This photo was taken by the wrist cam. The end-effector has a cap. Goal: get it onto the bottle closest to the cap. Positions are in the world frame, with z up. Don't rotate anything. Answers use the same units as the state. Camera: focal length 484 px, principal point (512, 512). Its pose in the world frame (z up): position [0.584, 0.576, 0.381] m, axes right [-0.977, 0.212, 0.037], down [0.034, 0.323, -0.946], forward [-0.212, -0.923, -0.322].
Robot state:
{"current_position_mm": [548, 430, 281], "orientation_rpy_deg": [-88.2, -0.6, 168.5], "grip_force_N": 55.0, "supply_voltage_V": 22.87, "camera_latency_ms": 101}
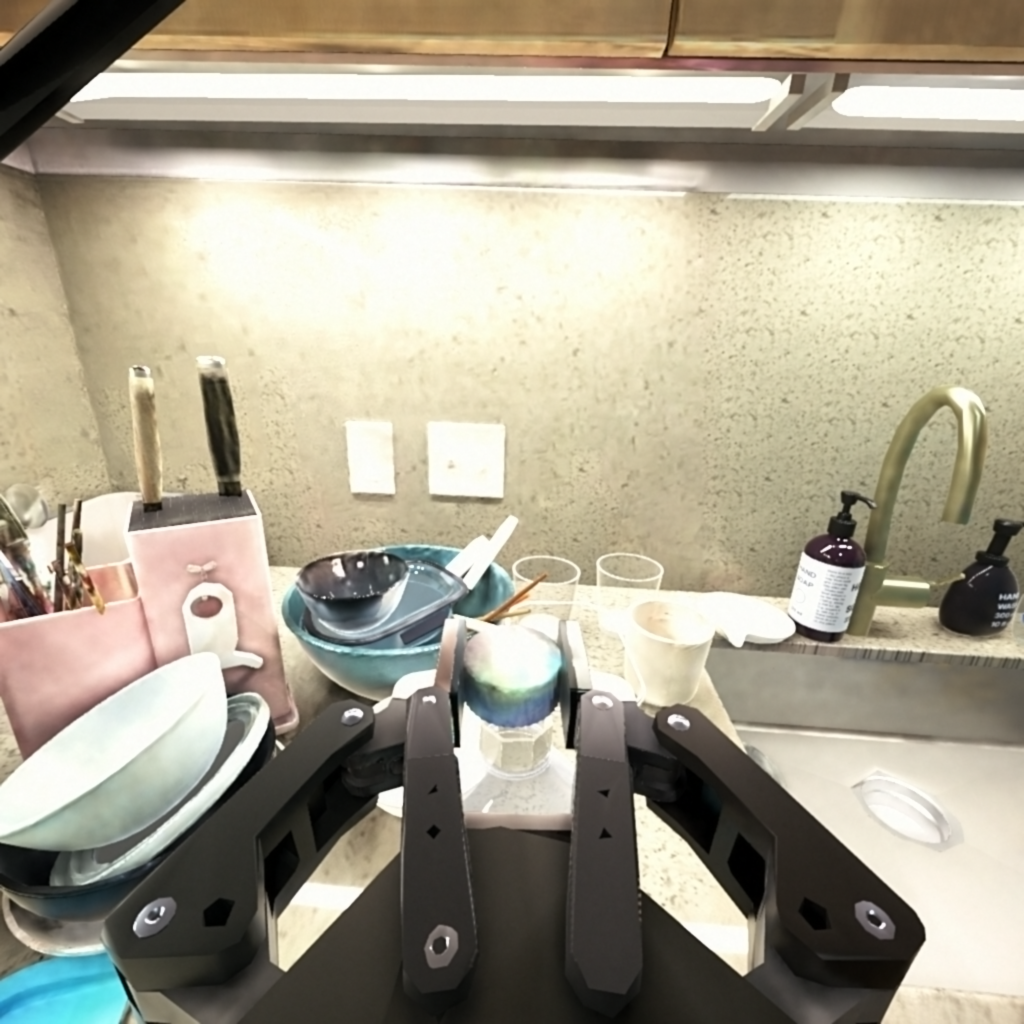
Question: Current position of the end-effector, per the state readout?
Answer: [548, 430, 281]
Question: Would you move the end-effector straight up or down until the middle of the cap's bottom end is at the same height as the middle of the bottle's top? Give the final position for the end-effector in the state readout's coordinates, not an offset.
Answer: [548, 430, 263]
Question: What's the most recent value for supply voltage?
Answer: 22.87 V
